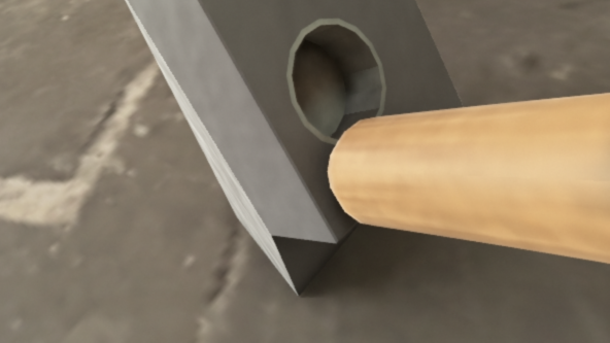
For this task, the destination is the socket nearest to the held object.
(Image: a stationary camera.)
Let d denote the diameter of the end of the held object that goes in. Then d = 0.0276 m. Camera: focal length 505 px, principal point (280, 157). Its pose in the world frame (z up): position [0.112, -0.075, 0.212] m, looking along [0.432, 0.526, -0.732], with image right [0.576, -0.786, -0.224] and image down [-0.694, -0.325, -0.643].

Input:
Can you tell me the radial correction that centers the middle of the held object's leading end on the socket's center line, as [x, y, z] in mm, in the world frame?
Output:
[15.3, 10.4, 17.0]
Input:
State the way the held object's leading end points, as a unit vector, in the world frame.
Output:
[0.10, 0.81, -0.58]
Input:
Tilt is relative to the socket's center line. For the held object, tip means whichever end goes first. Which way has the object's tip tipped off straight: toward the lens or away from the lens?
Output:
Away from the lens, by 7.2°.
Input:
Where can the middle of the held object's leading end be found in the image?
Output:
(361, 171)
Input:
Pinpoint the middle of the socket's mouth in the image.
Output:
(339, 82)
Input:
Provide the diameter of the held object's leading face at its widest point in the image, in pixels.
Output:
86 px
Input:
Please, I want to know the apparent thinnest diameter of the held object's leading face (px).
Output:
70 px
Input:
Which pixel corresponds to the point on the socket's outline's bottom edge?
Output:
(348, 140)
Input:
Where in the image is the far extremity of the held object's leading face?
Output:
(395, 164)
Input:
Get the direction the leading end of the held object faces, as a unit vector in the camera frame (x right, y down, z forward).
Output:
[-0.45, 0.04, 0.89]
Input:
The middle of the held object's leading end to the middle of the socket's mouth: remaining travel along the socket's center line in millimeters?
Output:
4 mm
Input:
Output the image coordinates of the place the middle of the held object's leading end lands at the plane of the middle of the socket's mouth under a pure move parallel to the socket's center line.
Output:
(351, 172)
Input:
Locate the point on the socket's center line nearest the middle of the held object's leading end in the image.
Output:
(350, 79)
